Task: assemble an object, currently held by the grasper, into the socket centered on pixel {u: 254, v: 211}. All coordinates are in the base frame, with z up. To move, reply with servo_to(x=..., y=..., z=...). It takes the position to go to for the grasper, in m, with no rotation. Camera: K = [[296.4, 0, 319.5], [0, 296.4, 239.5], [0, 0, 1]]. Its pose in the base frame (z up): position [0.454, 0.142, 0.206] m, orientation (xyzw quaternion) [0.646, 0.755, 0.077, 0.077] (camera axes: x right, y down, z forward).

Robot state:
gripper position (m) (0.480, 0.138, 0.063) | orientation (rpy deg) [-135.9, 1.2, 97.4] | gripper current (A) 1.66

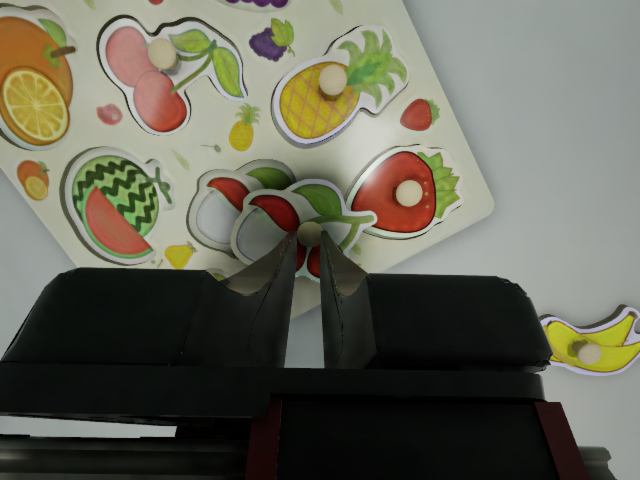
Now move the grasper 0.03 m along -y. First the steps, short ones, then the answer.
Now at (0.480, 0.138, 0.063)
Move by (0.000, -0.030, 0.000)
x: 0.480 + 0.000 = 0.480
y: 0.138 - 0.030 = 0.108
z: 0.063 + 0.000 = 0.063
Answer: servo_to(x=0.480, y=0.108, z=0.063)

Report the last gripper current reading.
1.66 A

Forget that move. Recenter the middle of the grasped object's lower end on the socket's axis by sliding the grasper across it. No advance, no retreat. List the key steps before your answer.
Now at (0.480, 0.138, 0.063)
Move by (-0.005, -0.027, 0.000)
x: 0.480 - 0.005 = 0.475
y: 0.138 - 0.027 = 0.111
z: 0.063 + 0.000 = 0.063
Answer: servo_to(x=0.475, y=0.111, z=0.063)
